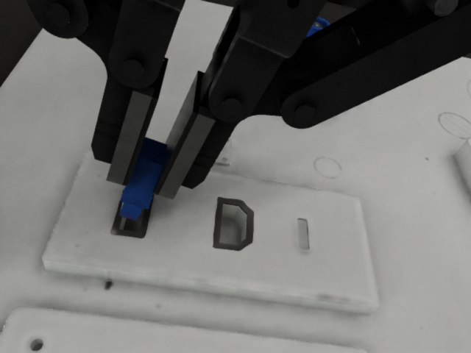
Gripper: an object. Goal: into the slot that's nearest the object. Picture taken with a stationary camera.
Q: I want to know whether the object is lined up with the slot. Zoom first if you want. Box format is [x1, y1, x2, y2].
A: [60, 110, 190, 240]
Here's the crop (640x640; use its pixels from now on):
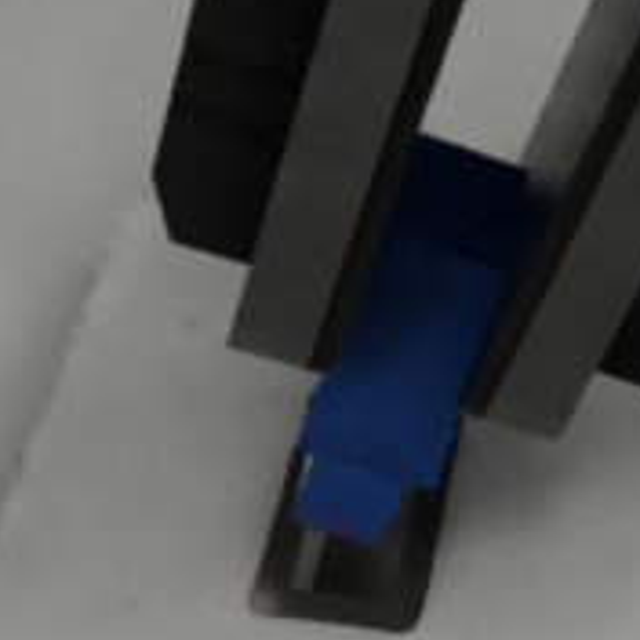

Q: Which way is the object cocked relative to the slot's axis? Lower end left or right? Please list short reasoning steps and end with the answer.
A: Lower end at (360, 433)
20 mm back along its center line: (431, 260)
If it were straight, that would be at (361, 252)
The difference has a component of 70.1 px right
At about 15.43 px/mm, that's 70.1 / 15.43 = 4.5 mm
Its back end leans asin(4.5 / 20) = 13° that way, so its lower end points left
=> left

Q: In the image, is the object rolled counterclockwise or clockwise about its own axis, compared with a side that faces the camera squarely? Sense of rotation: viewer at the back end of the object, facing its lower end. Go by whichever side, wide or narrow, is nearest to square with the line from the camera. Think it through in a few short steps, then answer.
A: Across its lower end, its midline runs from (316, 421) to (403, 446)
Square to the camera, that would run from (317, 417) to (402, 449)
So it's rolled about 6° counterclockwise
=> counterclockwise

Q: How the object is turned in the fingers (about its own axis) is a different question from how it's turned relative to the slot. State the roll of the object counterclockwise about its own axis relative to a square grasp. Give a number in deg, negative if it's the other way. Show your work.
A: Across its lower end, its midline runs from (316, 421) to (403, 446)
Square in the fingers, that would run from (316, 421) to (403, 446)
So it's rolled about 0°
=> 0

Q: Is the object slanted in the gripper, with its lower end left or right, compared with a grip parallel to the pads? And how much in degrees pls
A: 0 degrees

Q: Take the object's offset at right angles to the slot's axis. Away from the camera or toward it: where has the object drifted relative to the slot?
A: Away from it

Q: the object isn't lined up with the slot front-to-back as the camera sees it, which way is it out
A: back, away from the camera

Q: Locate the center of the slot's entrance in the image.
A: (367, 486)

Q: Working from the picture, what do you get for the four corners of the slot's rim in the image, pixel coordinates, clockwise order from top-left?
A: (346, 377), (443, 393), (390, 604), (284, 588)

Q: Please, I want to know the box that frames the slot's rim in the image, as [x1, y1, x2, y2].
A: [284, 377, 443, 604]

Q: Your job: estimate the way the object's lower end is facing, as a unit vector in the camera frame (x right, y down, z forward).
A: [-0.41, 0.62, 0.67]

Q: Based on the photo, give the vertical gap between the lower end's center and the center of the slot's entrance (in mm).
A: 3.9 mm

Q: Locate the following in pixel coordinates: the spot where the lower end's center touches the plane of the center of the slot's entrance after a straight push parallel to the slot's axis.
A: (359, 464)

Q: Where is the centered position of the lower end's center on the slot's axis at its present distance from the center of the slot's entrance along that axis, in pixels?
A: (367, 455)
